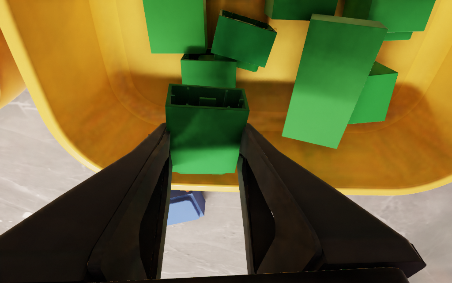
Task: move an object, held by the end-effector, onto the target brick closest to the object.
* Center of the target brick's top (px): (208, 93)
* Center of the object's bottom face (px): (204, 121)
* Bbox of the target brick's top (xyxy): [179, 59, 237, 122]
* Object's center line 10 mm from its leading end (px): (204, 135)
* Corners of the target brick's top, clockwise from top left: (179, 59), (237, 61), (234, 122), (184, 120)
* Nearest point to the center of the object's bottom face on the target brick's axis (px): (204, 122)
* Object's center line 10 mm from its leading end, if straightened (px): (202, 131)
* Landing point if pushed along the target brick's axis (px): (209, 92)

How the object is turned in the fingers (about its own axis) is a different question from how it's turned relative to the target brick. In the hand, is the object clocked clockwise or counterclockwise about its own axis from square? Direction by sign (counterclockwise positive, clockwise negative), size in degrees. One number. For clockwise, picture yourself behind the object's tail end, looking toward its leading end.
-2

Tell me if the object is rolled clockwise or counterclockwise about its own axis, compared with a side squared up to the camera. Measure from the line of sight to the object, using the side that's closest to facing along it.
Clockwise

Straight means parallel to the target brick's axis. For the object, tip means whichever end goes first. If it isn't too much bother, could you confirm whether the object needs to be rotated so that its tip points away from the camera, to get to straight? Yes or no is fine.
Yes

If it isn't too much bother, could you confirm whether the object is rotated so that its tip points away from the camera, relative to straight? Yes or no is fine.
No

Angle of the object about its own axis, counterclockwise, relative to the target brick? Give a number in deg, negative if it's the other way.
-5

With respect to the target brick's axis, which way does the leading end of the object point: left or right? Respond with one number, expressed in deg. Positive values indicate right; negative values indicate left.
-7
